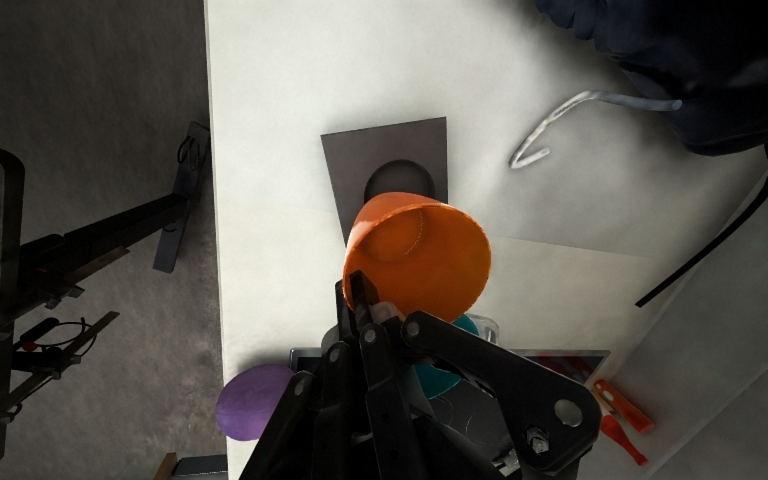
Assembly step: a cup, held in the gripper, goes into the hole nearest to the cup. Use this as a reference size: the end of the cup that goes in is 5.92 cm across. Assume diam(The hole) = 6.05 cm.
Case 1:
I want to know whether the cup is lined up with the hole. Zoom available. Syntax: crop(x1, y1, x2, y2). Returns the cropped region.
crop(260, 130, 480, 350)
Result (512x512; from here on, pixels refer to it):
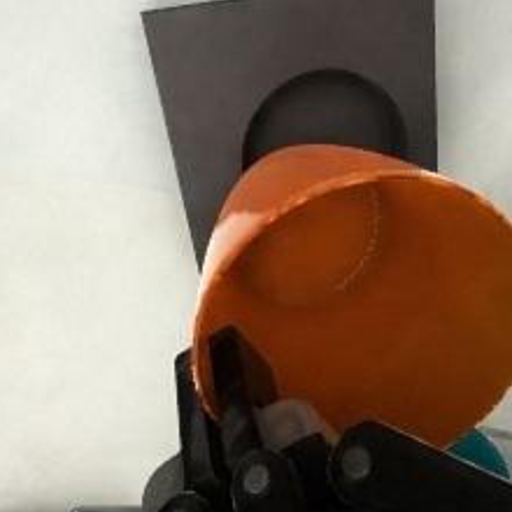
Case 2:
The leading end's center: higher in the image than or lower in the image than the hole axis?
Lower
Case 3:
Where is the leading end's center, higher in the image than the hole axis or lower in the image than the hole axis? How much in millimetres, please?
Lower, 17 mm
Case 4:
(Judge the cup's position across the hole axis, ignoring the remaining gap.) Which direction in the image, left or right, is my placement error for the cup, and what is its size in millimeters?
Left, 12 mm
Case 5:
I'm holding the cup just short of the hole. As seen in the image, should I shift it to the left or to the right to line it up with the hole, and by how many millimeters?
To the right, 12 mm
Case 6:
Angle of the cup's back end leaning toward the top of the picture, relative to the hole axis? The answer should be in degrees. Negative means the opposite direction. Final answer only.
-0.7
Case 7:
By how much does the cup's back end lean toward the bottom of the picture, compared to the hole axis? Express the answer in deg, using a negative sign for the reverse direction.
0.7
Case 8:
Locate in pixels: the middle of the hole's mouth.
[326, 158]
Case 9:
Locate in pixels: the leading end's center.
[301, 218]
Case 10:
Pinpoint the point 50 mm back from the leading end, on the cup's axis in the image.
[339, 286]
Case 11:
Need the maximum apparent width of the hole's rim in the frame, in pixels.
173 px
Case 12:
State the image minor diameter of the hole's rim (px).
160 px
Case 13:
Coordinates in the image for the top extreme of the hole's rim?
[329, 68]
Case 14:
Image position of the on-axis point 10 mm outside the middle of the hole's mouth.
[333, 165]
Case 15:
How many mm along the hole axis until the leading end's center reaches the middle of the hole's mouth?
14 mm
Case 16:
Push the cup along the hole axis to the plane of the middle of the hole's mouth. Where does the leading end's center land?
[293, 206]
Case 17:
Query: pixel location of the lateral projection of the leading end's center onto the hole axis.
[336, 167]
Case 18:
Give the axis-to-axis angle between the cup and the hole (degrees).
0.7°
